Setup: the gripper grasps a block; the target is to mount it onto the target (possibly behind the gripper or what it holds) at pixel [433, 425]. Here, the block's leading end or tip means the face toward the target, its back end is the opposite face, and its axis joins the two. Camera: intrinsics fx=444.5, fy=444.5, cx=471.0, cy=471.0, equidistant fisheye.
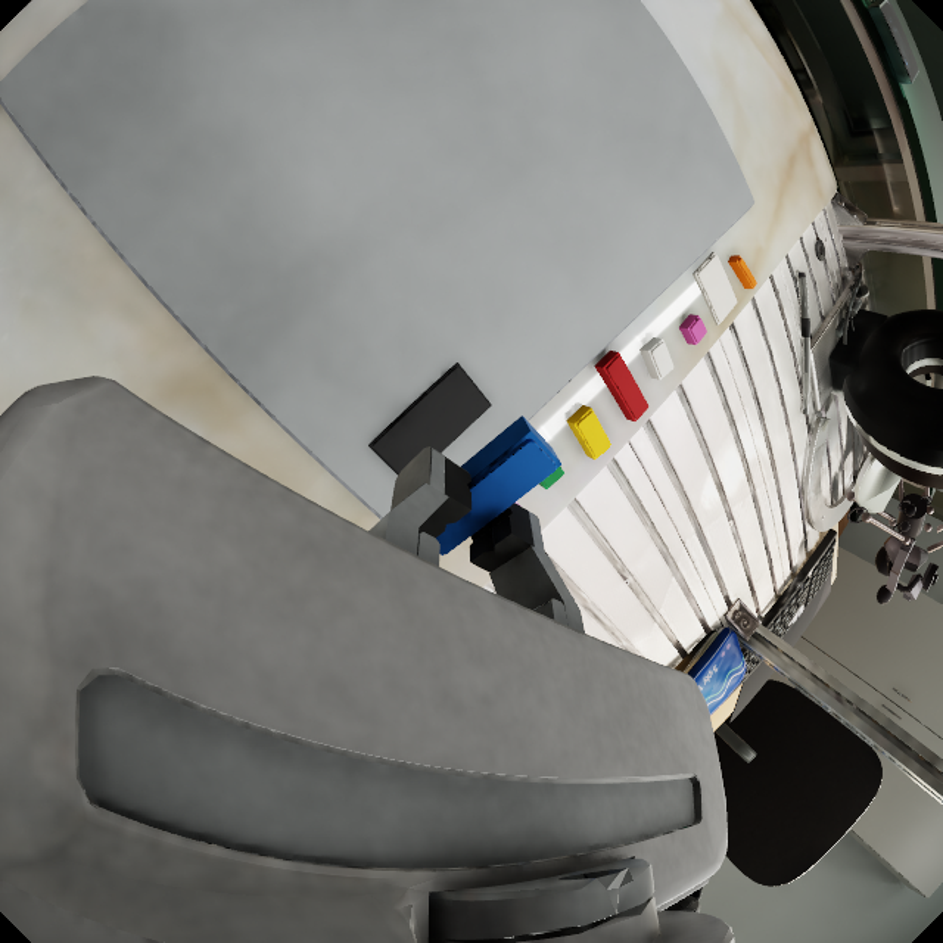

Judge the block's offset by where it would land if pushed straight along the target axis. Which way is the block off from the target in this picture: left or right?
left

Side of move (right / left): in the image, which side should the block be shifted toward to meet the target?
Right

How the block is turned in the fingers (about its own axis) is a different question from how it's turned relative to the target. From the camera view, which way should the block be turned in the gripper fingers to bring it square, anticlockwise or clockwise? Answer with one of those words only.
anticlockwise

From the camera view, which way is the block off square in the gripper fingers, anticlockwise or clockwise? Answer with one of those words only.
clockwise

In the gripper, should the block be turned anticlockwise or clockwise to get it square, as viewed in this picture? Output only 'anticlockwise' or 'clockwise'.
anticlockwise

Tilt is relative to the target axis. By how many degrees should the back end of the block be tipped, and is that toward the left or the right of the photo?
12°, toward the right.

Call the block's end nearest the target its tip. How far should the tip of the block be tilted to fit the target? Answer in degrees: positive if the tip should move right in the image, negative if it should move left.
-12°

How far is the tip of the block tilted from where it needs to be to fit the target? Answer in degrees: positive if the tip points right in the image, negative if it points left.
+12°

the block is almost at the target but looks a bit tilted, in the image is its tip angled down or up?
its tip is angled up.

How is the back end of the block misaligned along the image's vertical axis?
Tilted down

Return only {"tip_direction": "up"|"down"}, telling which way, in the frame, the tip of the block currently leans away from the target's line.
{"tip_direction": "up"}

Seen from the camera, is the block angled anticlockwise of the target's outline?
Yes

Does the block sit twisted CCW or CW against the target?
It sits twisted 6° CCW.

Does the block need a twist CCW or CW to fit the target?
It needs a 6° twist CW.

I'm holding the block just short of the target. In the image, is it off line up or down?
up

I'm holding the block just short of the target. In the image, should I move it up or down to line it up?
down
